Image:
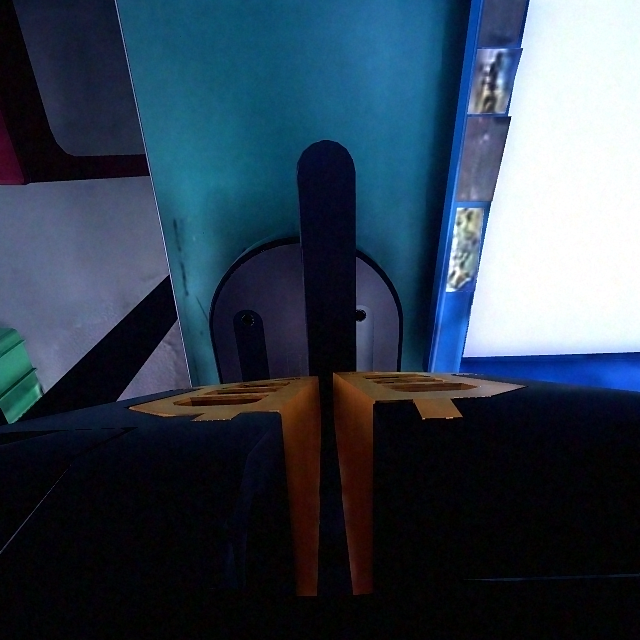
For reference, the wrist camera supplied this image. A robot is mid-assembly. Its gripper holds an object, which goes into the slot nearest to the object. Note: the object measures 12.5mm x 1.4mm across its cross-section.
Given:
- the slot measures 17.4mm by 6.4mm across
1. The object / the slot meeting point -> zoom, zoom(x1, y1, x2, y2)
zoom(210, 420, 410, 620)
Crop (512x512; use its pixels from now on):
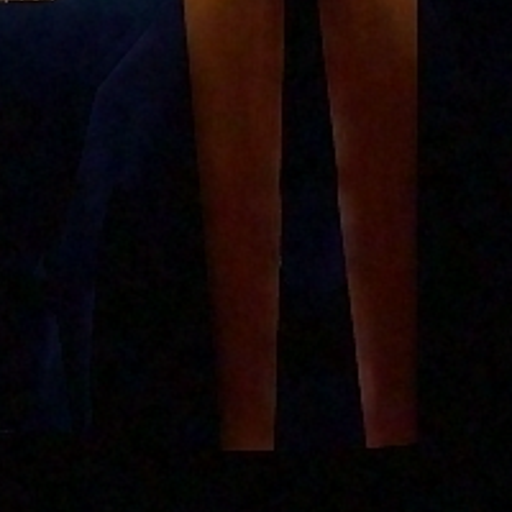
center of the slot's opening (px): [333, 342]
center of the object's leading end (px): [329, 286]
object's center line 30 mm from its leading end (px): [323, 110]
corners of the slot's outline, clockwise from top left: [268, 317], [396, 313], [401, 369], [269, 373]
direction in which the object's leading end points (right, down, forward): [0.04, 0.91, 0.41]
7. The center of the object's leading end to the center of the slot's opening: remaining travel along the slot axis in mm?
Can't tell exactly when looking along the axis: about 0 to 16 mm. A side view would settle it.
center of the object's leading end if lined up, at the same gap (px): [334, 331]
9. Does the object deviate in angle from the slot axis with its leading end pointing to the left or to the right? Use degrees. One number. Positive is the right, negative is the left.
1
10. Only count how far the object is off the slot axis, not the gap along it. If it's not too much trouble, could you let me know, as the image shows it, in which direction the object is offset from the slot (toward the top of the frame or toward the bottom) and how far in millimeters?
Toward the top of the frame, 5 mm
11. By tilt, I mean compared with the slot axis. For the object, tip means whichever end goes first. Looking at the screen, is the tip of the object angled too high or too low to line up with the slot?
Too low
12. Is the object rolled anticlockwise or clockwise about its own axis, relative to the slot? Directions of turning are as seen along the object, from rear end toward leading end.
anticlockwise
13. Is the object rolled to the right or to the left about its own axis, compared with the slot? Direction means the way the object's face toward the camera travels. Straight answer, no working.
right
